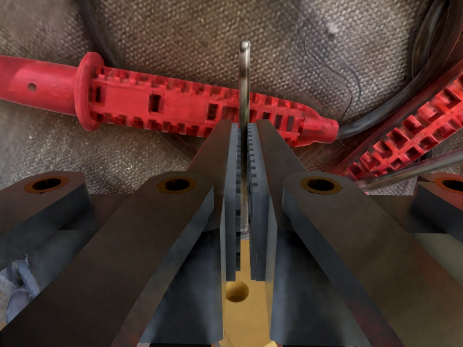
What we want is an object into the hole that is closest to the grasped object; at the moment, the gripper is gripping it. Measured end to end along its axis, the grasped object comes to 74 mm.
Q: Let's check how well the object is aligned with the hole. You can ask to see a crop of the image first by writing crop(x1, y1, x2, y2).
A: crop(110, 117, 340, 347)
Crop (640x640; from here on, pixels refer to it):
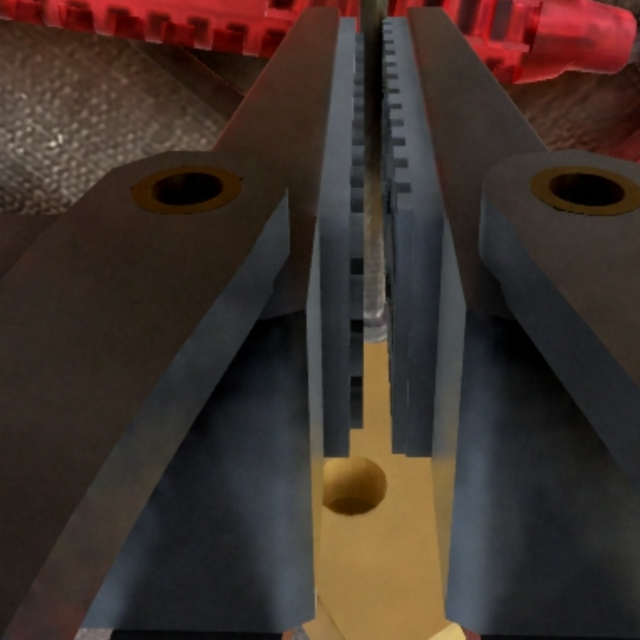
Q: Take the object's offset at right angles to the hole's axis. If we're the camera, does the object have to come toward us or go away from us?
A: away from us
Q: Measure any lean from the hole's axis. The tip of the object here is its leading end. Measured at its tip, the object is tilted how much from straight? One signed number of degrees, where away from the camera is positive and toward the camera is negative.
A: -7°
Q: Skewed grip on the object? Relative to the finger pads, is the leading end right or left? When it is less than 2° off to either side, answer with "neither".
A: neither
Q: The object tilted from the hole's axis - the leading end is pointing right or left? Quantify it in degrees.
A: Right, 1°
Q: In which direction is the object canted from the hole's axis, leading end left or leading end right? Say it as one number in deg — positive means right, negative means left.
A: 1
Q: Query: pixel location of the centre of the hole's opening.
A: [351, 484]
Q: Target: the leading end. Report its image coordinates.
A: [370, 334]
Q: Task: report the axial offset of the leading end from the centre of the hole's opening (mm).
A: 38.2 mm
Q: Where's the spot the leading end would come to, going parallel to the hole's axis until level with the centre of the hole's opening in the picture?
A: [364, 504]
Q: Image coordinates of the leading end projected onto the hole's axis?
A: [355, 317]
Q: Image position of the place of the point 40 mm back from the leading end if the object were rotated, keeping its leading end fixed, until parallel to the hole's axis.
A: [380, 88]
